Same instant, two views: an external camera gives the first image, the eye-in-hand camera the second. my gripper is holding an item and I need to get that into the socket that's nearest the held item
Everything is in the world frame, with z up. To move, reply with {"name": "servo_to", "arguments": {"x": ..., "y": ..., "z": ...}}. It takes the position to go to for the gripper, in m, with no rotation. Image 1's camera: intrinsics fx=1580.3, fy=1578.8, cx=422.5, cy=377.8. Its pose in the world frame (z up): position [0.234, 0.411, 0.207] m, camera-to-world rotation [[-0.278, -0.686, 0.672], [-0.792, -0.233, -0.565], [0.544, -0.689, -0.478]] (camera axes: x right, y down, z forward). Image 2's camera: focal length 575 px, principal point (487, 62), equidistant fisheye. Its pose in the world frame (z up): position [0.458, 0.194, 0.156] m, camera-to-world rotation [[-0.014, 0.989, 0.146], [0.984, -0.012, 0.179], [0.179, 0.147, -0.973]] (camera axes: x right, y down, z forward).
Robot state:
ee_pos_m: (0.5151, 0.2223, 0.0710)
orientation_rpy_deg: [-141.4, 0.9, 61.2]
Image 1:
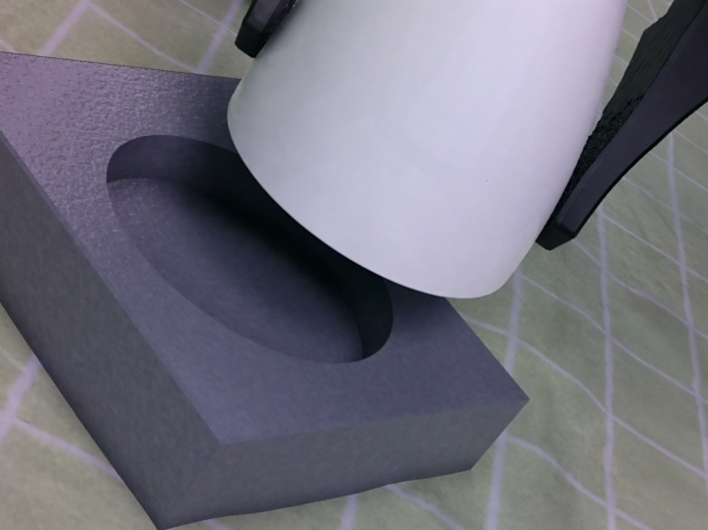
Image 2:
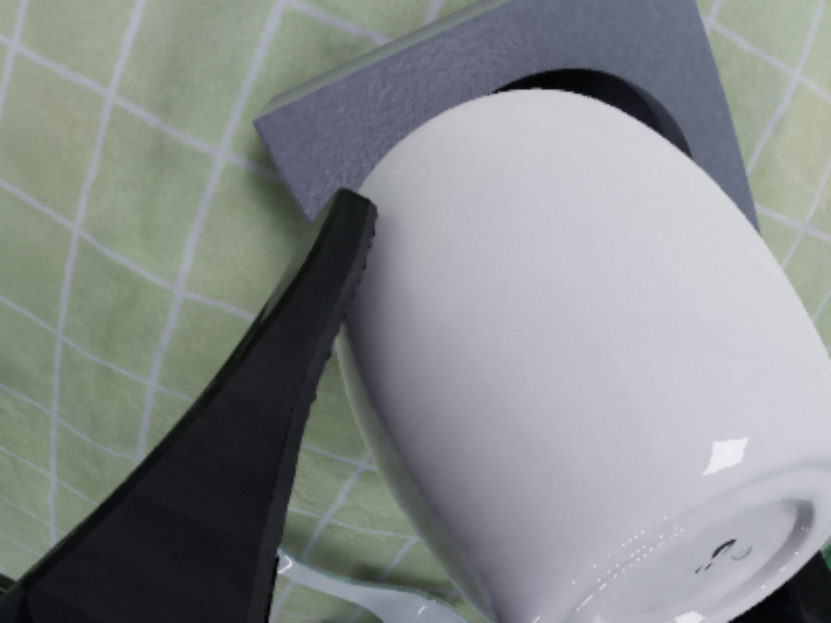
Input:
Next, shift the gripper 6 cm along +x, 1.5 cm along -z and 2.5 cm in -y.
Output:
{"name": "servo_to", "arguments": {"x": 0.5751, "y": 0.1973, "z": 0.0560}}
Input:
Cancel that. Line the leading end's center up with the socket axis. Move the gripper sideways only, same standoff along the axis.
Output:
{"name": "servo_to", "arguments": {"x": 0.5162, "y": 0.2393, "z": 0.0710}}
